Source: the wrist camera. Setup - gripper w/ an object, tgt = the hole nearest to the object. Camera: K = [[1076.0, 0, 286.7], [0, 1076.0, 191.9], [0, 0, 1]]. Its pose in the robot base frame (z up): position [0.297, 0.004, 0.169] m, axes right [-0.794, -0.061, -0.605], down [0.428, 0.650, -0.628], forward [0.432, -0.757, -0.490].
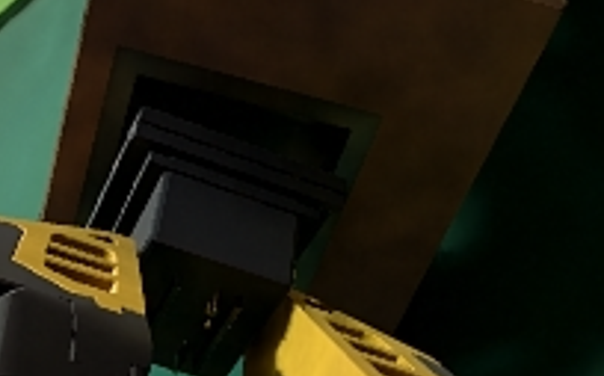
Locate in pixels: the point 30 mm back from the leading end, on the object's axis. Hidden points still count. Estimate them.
(186, 327)
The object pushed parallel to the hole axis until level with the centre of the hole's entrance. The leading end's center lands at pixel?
(210, 183)
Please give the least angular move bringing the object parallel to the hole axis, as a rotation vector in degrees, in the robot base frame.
[4, 0, 8]
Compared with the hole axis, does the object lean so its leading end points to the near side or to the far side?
Near side
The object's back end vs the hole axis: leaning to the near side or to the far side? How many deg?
Far side, 9 deg
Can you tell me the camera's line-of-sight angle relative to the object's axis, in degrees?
48 deg
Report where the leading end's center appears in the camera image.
(207, 210)
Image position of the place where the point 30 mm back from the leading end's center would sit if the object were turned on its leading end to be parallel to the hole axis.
(196, 312)
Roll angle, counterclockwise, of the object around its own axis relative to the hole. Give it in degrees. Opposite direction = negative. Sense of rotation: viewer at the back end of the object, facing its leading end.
-7
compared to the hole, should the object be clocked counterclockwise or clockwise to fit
counterclockwise
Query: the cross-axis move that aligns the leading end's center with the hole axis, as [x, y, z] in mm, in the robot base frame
[0.1, 0.0, -2.1]
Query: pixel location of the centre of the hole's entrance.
(216, 189)
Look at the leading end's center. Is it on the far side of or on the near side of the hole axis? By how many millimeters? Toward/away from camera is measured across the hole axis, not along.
Near side, 1.5 mm
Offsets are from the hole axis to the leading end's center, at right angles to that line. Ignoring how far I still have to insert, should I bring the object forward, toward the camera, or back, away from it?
I should bring it back.
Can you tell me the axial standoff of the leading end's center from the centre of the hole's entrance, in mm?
9.3 mm
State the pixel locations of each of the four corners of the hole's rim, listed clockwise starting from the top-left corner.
(136, 73), (352, 129), (285, 288), (92, 244)
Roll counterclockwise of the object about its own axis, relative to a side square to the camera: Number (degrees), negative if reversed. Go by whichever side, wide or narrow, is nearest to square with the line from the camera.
-14
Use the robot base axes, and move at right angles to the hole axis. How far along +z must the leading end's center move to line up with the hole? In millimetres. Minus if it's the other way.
-2.1
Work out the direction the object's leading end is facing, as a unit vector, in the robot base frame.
[-0.08, -0.99, 0.07]
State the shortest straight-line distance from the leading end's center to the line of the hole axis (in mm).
2.1 mm
